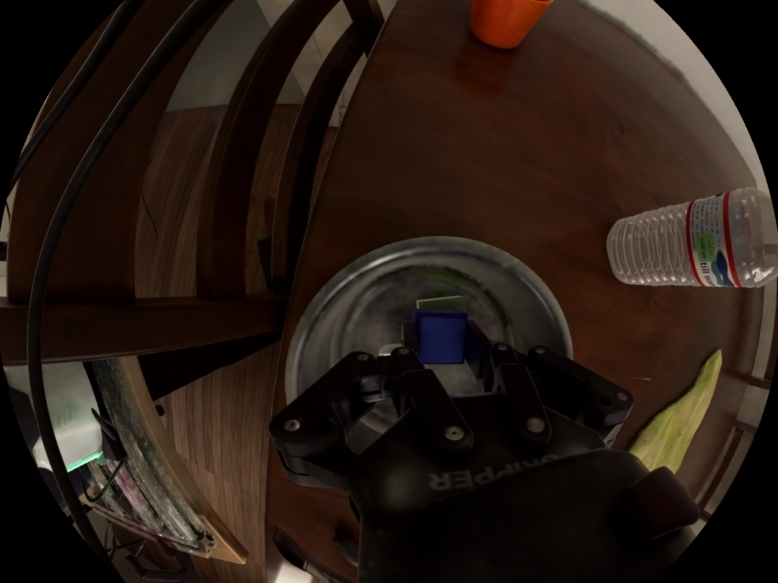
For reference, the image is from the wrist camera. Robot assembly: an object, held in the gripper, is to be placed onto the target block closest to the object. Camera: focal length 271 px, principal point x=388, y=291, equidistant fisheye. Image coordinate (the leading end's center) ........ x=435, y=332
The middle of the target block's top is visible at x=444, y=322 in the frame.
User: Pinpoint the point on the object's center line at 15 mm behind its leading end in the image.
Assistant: x=439, y=337
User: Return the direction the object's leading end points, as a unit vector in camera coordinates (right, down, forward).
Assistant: [-0.02, -0.04, 1.00]
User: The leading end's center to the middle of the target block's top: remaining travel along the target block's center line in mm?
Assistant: Hard to tell when looking along the axis: about 0 to 17 mm. A look from the side would settle it.
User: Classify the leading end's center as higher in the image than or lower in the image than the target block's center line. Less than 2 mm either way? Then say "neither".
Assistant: lower
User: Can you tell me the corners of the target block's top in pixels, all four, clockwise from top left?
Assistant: x=418, y=301, x=465, y=296, x=468, y=342, x=422, y=348
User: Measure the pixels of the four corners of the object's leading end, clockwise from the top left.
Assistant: x=412, y=308, x=459, y=309, x=456, y=355, x=410, y=355
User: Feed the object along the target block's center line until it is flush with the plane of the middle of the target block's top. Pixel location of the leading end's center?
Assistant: x=434, y=332
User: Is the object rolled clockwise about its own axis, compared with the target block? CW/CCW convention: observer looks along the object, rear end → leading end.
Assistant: yes
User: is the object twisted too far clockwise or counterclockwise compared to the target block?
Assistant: clockwise
